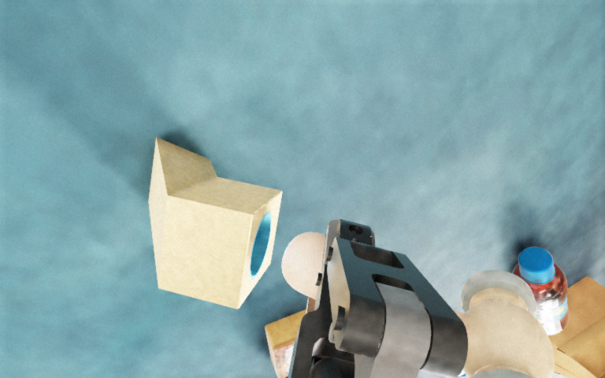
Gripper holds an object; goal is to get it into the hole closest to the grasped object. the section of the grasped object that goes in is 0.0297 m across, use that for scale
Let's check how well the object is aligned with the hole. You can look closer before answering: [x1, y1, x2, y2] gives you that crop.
[220, 200, 330, 310]
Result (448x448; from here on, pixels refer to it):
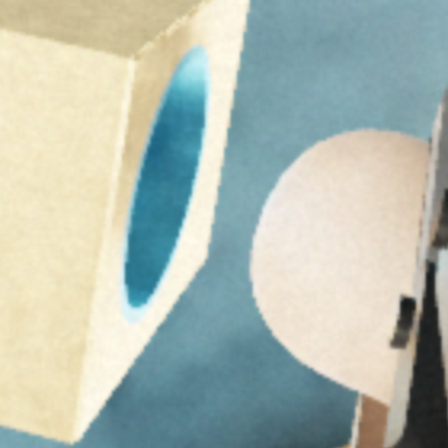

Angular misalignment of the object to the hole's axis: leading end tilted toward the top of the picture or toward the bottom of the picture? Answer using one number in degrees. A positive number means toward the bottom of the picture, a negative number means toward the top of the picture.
-10

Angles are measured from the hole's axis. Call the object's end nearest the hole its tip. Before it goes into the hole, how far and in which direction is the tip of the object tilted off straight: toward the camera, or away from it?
3° away from the camera

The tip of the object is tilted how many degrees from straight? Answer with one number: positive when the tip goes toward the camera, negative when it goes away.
-3°

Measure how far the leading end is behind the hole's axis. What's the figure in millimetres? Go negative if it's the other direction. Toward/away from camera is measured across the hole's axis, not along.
2.4

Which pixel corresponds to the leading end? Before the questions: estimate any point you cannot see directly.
(268, 208)

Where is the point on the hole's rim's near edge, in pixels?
(139, 176)

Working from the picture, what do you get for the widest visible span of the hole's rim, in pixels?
256 px

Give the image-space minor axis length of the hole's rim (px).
55 px

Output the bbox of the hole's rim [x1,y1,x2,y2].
[124, 60, 206, 309]

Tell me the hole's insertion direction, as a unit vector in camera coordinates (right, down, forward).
[-0.97, -0.20, 0.14]

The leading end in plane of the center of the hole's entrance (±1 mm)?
no

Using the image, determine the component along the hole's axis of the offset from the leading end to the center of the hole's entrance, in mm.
12.3 mm

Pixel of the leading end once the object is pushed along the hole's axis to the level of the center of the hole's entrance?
(172, 185)

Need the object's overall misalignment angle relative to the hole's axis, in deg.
11 degrees
